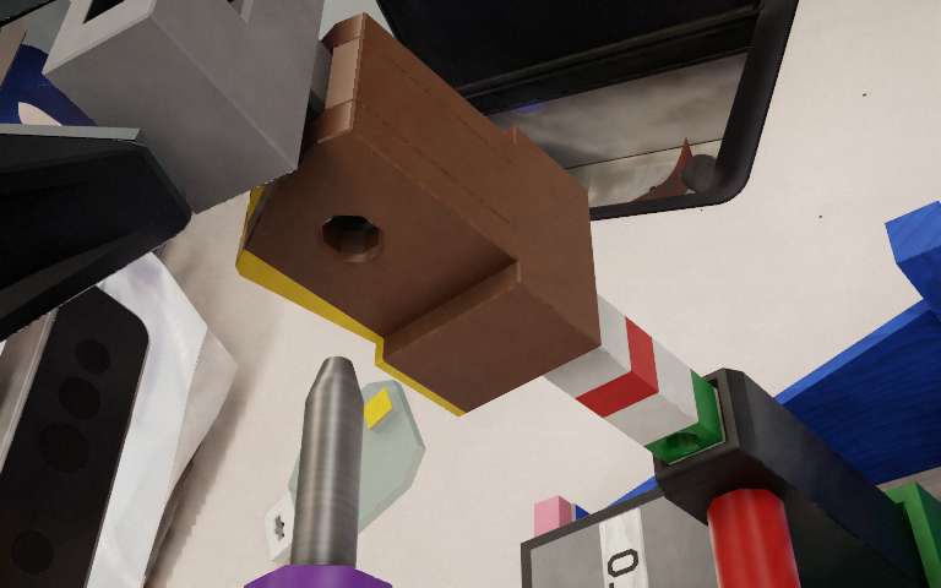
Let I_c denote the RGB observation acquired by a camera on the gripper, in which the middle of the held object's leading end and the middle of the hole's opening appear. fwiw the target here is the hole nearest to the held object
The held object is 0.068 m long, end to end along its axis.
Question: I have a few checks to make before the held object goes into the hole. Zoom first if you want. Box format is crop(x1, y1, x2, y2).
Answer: crop(130, 110, 570, 550)
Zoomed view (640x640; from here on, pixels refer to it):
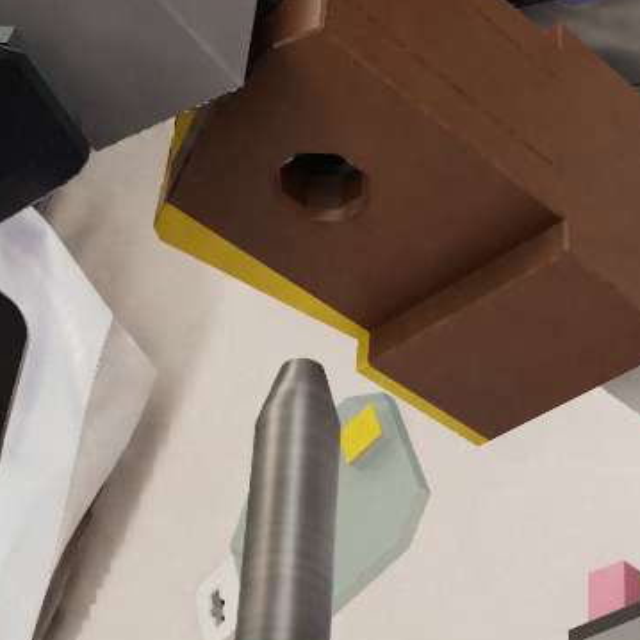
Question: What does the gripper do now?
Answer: Move the held object 1.9 mm closer to the camera. Then slide it straight in.
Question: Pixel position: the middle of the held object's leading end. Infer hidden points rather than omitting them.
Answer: [302, 368]
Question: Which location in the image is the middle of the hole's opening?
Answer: [320, 187]
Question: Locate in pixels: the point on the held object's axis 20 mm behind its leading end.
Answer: [286, 581]
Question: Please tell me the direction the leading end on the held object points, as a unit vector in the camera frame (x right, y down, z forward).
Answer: [-0.02, -0.76, 0.65]
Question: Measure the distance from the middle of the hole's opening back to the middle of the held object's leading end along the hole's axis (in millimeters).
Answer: 19.1 mm
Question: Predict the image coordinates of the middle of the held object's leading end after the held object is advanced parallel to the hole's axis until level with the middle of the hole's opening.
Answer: [320, 201]
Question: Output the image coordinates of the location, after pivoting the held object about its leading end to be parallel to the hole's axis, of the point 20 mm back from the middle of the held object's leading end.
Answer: [280, 581]
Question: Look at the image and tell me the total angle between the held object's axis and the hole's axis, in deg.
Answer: 1.5 deg
